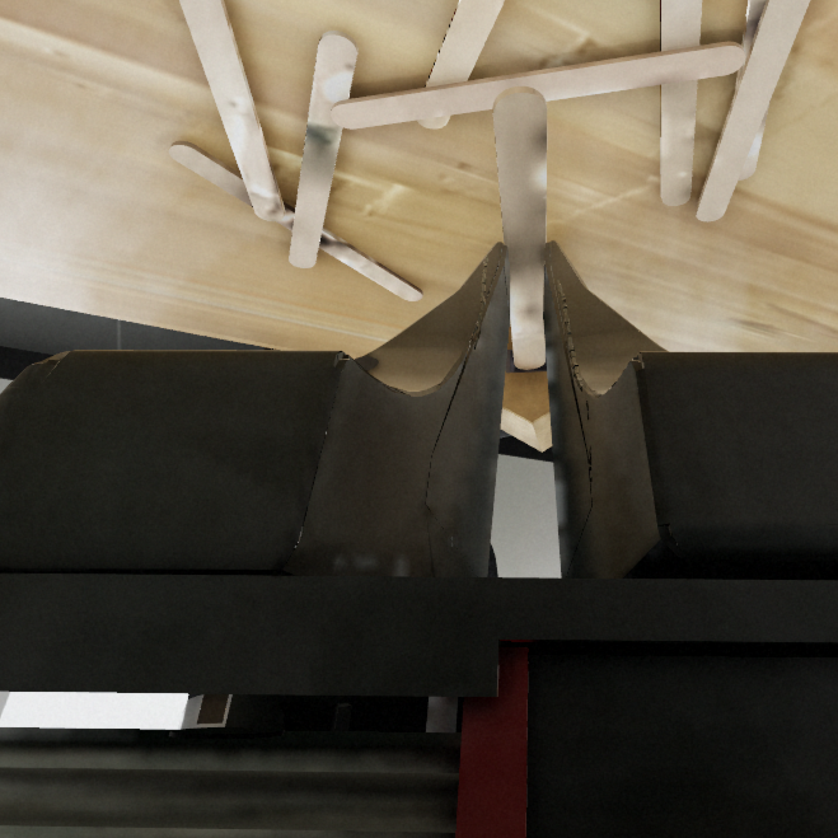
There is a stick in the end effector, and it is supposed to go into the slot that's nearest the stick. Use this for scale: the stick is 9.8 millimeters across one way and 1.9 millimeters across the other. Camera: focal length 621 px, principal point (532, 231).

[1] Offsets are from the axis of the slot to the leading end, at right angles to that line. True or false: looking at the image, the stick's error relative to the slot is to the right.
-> False
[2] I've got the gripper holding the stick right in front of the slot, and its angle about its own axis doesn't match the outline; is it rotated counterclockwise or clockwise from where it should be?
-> It's rotated 5° counterclockwise from where it should be.
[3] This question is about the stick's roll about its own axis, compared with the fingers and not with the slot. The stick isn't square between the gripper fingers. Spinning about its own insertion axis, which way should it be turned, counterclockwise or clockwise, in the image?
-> clockwise
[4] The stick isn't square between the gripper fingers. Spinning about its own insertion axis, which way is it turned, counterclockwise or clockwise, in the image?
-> counterclockwise
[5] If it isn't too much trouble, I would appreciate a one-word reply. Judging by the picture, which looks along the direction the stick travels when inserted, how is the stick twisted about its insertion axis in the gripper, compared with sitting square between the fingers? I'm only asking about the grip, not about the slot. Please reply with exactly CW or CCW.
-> CCW
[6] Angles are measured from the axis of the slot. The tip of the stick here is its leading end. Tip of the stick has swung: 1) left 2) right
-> 1
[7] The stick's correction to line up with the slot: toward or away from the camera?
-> Away
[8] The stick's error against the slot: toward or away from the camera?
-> Toward
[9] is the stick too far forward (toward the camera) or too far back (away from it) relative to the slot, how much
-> too far forward, 3 mm
